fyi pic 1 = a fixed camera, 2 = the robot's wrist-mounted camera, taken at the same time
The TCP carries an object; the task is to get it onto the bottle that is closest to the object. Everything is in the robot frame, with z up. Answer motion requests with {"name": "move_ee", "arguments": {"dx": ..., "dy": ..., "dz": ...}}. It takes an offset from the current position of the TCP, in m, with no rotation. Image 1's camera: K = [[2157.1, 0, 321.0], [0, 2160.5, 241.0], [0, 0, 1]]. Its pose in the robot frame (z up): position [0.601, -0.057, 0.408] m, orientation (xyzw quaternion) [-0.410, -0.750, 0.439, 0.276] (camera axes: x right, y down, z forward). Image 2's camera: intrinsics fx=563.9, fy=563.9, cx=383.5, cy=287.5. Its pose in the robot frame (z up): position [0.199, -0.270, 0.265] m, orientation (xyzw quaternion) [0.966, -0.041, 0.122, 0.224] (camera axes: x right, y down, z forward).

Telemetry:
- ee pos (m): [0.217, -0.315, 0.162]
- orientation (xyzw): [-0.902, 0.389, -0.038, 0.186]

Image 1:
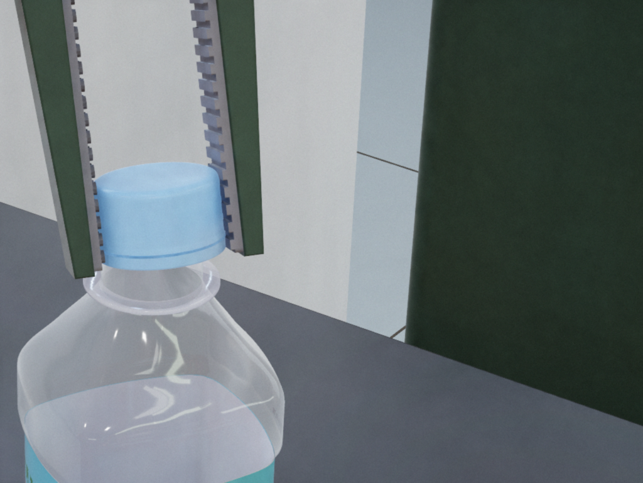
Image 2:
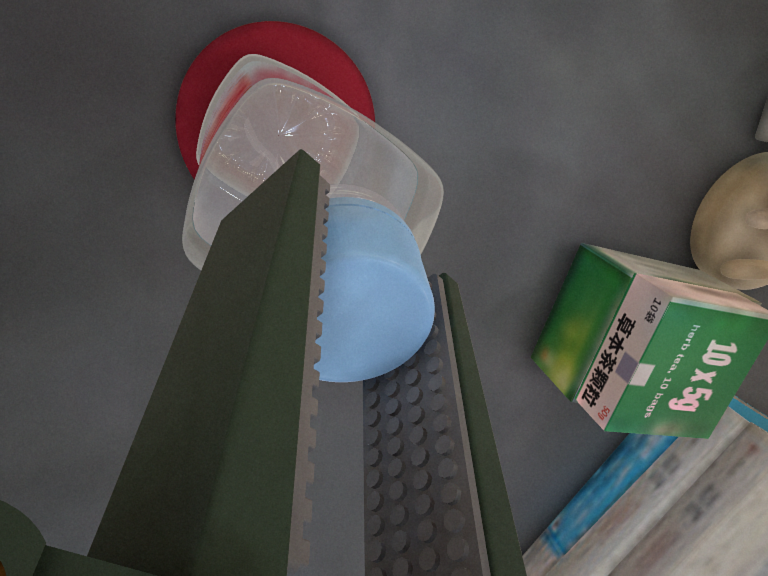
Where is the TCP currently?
[0.217, -0.315, 0.162]

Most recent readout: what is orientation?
[-0.902, 0.389, -0.038, 0.186]

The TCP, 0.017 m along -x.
{"name": "move_ee", "arguments": {"dx": -0.017, "dy": 0.000, "dz": 0.000}}

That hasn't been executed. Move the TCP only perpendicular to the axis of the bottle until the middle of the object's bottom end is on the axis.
{"name": "move_ee", "arguments": {"dx": 0.001, "dy": -0.002, "dz": 0.000}}
